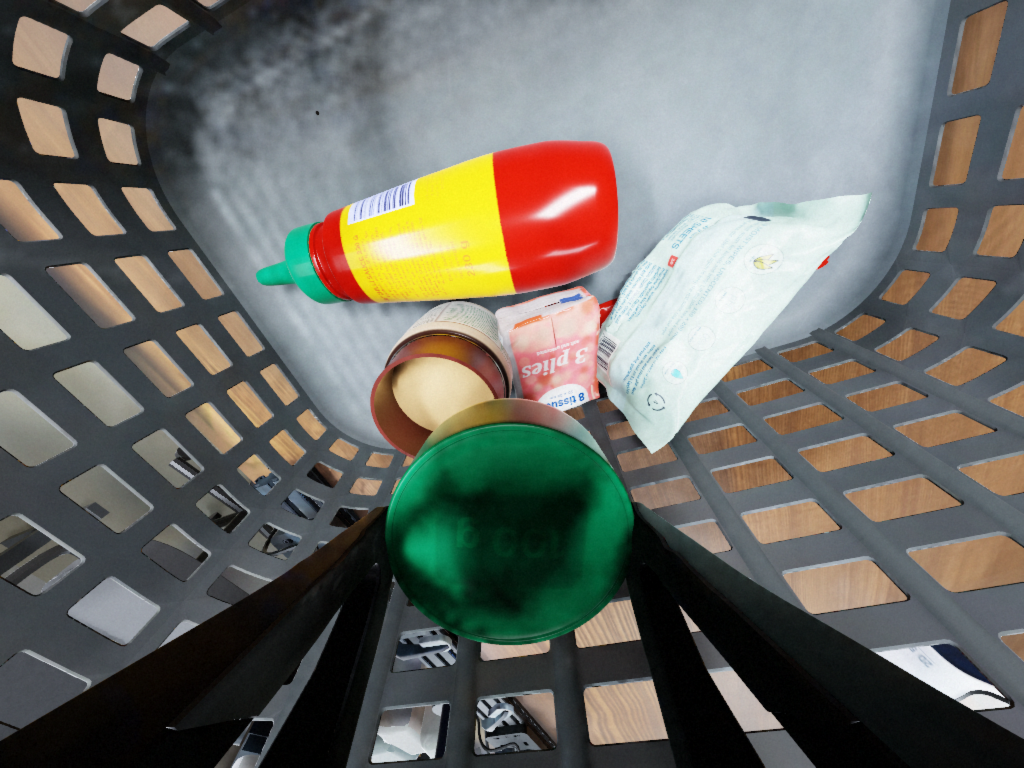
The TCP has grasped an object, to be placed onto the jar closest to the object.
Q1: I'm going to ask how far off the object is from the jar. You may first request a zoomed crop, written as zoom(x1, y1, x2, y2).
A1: zoom(230, 140, 770, 680)
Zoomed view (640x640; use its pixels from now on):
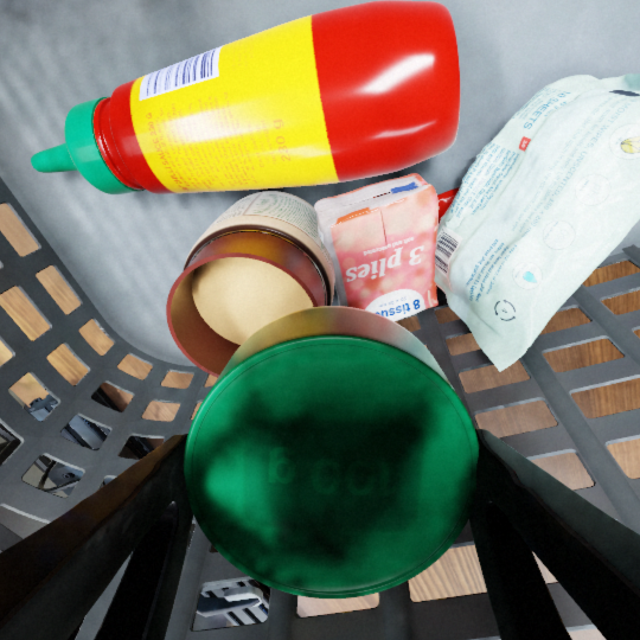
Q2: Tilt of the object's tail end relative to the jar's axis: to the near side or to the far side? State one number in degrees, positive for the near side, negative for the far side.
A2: 16
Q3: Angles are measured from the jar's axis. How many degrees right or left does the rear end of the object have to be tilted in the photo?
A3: 2° right.
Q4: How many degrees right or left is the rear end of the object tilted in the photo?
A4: 2° left.
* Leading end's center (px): x=332, y=420
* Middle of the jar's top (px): x=244, y=324
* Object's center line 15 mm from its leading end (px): x=332, y=453
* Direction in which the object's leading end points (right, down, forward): [0.00, -0.20, 0.98]
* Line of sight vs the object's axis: 30 degrees
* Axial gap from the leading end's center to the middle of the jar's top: 43.1 mm
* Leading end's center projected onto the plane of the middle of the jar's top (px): x=335, y=334
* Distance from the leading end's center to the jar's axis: 34.7 mm
